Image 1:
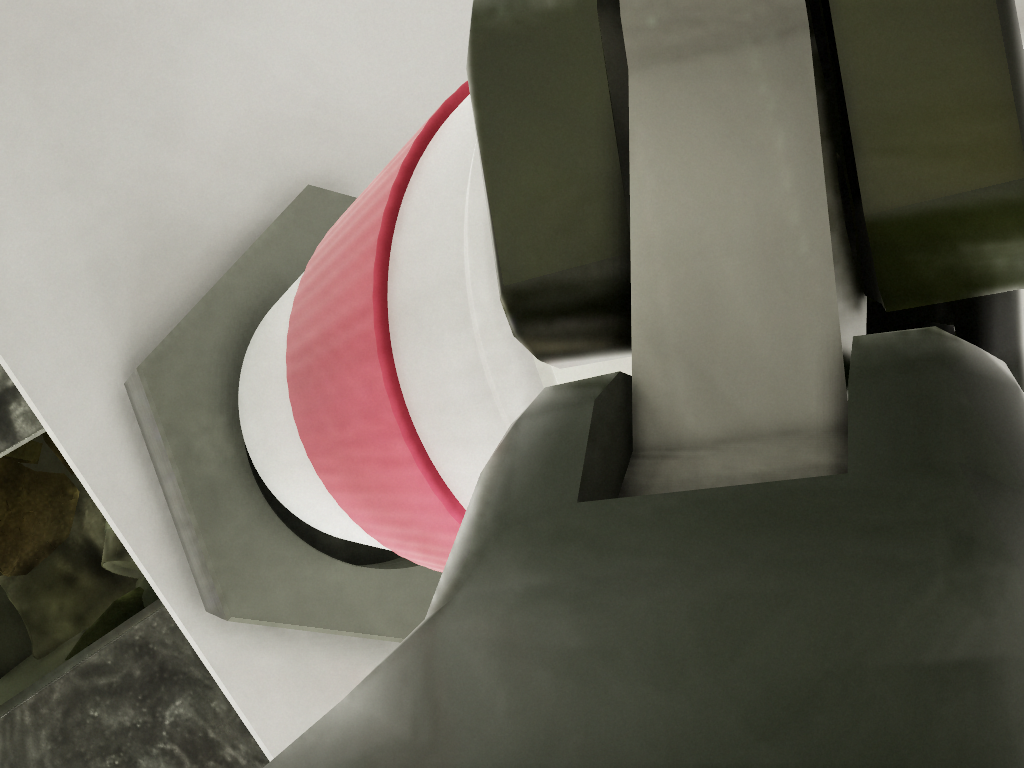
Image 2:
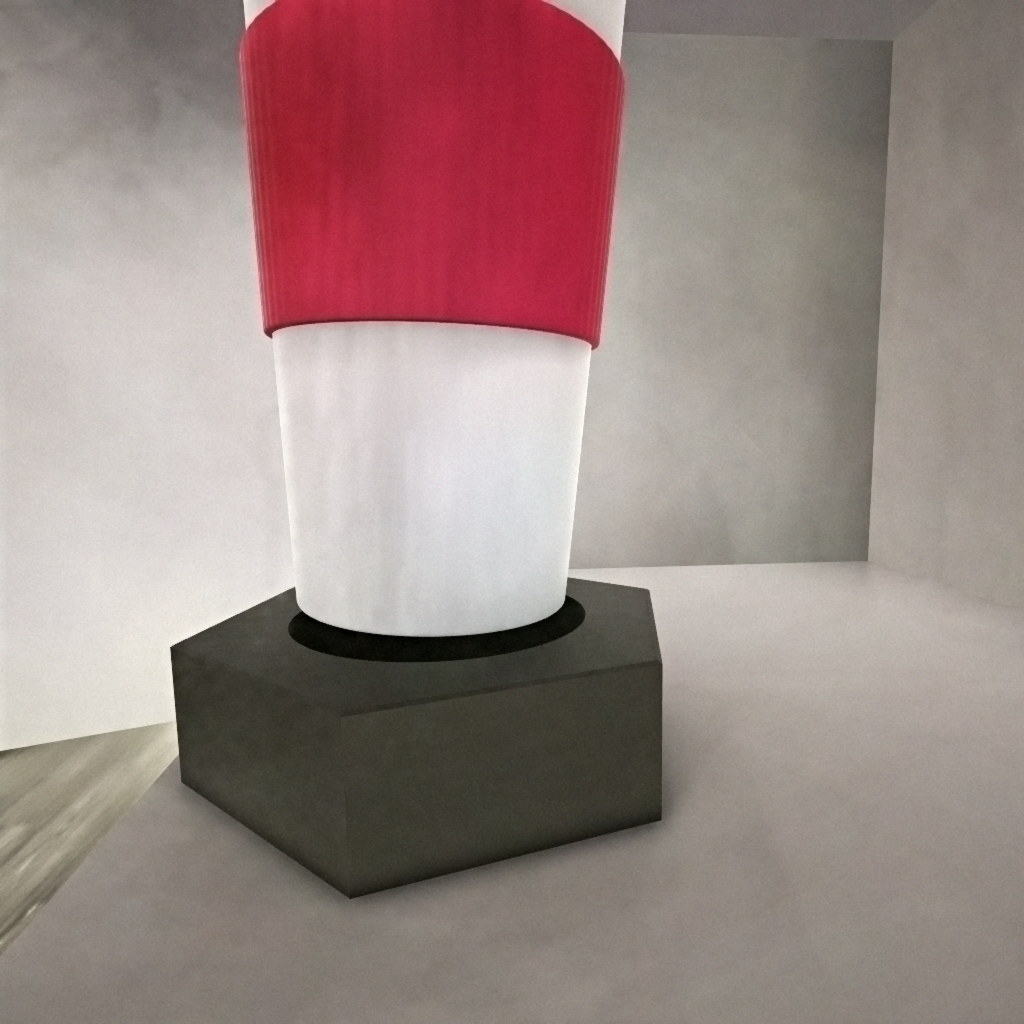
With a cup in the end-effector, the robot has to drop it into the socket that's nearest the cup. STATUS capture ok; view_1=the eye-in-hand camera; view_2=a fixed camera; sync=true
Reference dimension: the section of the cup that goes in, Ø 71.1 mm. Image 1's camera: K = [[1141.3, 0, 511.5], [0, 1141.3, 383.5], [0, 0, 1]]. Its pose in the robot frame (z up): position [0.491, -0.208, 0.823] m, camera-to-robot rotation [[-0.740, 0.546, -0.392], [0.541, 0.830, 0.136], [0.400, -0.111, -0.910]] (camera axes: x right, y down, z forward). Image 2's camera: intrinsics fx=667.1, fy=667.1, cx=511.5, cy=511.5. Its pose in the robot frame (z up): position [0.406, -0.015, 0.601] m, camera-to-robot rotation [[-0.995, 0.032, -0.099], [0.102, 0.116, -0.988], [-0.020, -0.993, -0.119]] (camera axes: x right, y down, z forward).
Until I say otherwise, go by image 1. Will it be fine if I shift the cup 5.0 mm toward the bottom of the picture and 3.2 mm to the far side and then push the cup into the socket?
Not yet. Tilt the cup's back end 2.7° to the near side, pivoting on its leading end. Then make that move, and push it straight in.
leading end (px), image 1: (377, 402)
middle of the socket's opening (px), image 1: (392, 419)
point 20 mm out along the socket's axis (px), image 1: (418, 412)
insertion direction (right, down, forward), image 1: [-0.40, 0.11, 0.91]
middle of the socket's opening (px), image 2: (440, 612)
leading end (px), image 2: (434, 596)
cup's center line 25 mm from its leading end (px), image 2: (434, 500)
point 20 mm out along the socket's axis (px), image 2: (437, 533)
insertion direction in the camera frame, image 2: [0.02, 0.99, 0.12]
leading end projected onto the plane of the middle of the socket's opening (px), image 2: (434, 607)
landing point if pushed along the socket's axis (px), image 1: (374, 403)
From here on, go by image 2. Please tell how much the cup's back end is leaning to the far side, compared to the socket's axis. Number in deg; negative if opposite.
-1.1
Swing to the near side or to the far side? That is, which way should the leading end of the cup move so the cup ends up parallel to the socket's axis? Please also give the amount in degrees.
1.1° to the near side
